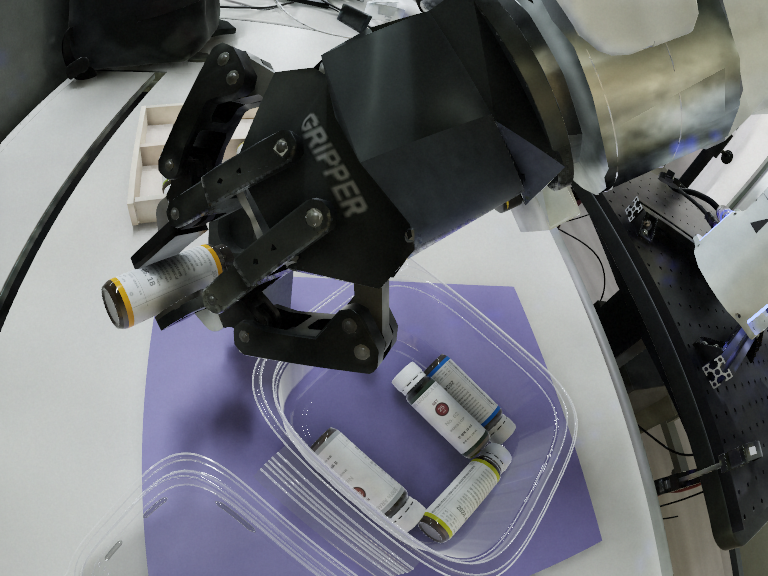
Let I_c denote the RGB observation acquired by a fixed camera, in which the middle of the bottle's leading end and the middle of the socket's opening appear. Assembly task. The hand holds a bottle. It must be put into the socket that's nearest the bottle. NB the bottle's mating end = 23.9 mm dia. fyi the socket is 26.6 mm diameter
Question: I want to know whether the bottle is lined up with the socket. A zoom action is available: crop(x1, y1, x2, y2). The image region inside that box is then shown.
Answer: crop(50, 150, 280, 380)
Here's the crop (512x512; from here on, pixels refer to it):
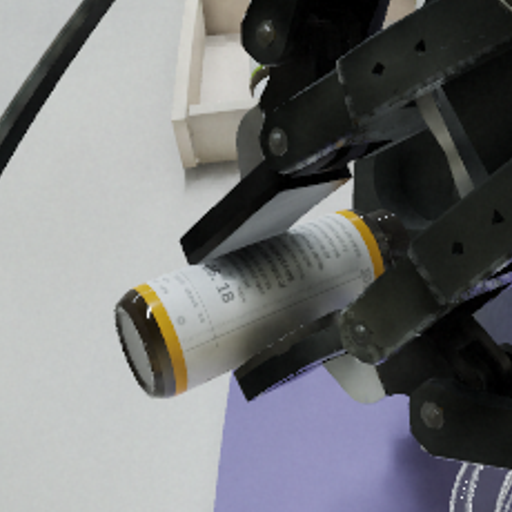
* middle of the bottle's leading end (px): (390, 245)
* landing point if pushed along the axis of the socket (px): (418, 236)
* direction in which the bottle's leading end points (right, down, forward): [0.53, -0.34, 0.78]
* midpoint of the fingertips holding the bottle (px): (242, 307)
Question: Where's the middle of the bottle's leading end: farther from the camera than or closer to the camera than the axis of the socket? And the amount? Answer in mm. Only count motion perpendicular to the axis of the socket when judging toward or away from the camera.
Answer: farther, 2.2 mm
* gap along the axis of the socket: 11.2 mm
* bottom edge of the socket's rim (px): (423, 229)
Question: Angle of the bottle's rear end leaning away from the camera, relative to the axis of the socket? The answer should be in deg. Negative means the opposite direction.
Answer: 16
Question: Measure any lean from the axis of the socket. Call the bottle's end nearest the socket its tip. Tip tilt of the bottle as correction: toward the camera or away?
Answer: As correction, the tip should be tilted 16° away from the camera.
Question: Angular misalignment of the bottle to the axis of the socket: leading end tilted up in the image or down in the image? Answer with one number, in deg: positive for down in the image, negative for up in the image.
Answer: -5
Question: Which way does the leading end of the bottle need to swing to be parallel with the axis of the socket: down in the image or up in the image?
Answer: down
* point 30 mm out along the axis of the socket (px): (331, 194)
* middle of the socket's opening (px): (412, 178)
